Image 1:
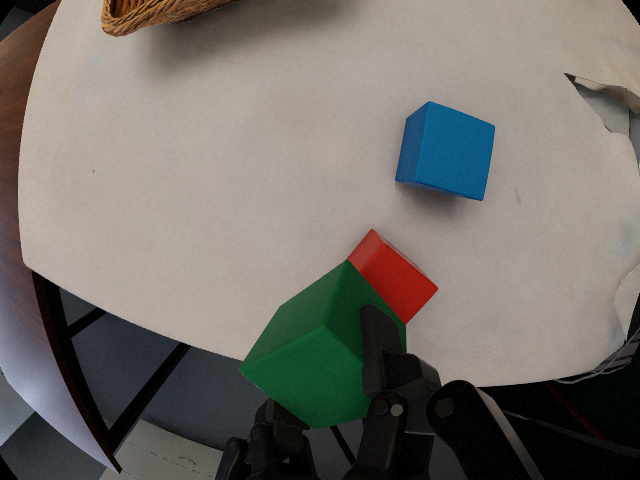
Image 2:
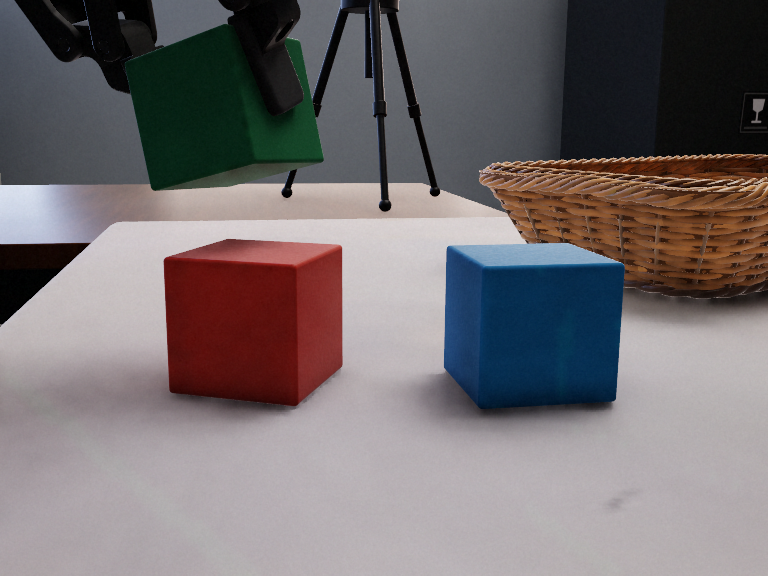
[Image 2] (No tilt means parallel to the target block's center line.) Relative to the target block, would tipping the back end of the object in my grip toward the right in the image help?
Yes
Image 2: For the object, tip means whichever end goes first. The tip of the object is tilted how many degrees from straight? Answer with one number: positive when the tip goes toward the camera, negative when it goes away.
+10.2°
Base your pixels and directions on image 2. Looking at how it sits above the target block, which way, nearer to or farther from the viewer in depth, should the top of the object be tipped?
Toward the viewer
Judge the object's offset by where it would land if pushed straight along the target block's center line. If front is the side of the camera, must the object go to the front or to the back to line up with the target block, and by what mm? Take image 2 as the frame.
To the front, 29.1 mm.
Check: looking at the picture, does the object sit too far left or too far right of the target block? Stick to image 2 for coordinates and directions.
Too far left
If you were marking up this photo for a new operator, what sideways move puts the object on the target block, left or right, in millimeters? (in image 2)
Right, 5.6 mm
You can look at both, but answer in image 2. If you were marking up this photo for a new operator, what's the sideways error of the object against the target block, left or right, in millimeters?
Left, 5.6 mm
